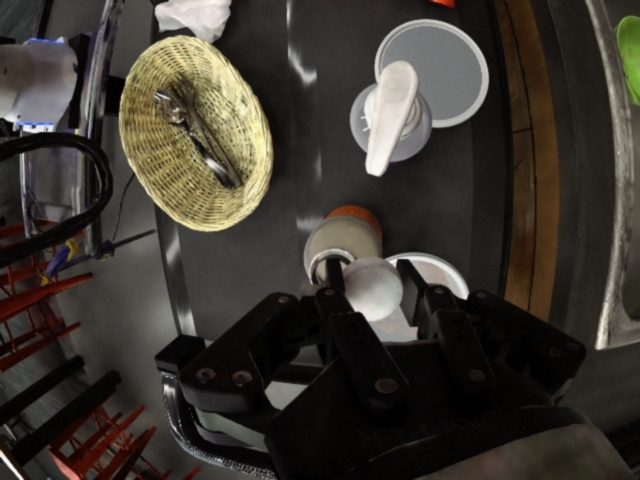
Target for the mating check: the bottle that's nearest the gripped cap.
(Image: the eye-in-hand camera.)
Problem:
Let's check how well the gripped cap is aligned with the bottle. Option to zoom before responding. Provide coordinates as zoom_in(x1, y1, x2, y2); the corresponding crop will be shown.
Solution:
zoom_in(270, 150, 510, 390)
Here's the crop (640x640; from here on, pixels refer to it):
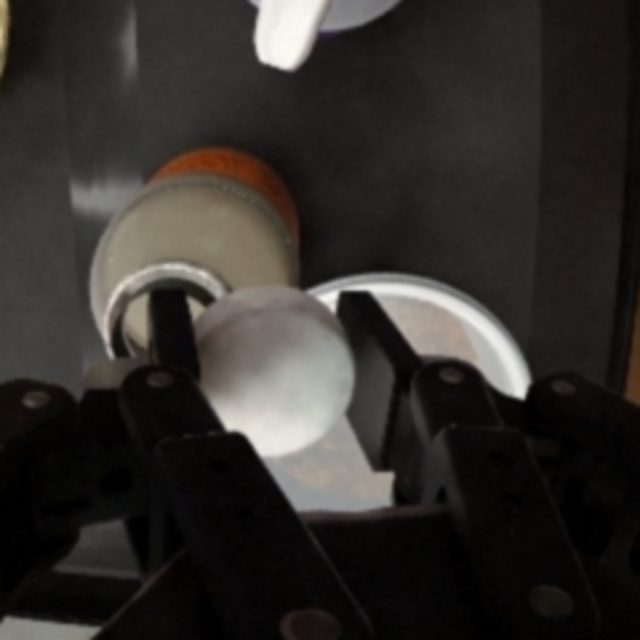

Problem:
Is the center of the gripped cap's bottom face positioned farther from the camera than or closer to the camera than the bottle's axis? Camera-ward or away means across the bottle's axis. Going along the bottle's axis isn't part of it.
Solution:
Closer

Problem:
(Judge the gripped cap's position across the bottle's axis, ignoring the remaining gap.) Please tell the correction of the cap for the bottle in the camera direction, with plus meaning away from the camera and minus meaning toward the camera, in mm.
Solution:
+11 mm

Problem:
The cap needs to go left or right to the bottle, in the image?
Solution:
Left

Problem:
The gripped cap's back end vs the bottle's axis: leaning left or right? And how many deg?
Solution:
Right, 12°

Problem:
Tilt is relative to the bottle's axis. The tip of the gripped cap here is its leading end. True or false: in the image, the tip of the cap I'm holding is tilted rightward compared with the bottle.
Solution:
False

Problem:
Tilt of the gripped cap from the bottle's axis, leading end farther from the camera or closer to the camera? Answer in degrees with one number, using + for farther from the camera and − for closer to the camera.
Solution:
-8

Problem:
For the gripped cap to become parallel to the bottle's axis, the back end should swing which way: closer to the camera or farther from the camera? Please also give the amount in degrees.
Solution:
Closer, 8°
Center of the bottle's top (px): (174, 334)
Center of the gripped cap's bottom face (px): (264, 362)
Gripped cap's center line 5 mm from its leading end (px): (267, 376)
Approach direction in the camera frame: [0.19, -0.22, 0.96]
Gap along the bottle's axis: 31 mm
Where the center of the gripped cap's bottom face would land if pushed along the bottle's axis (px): (269, 315)
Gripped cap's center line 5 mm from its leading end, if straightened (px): (263, 372)
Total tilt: 14°
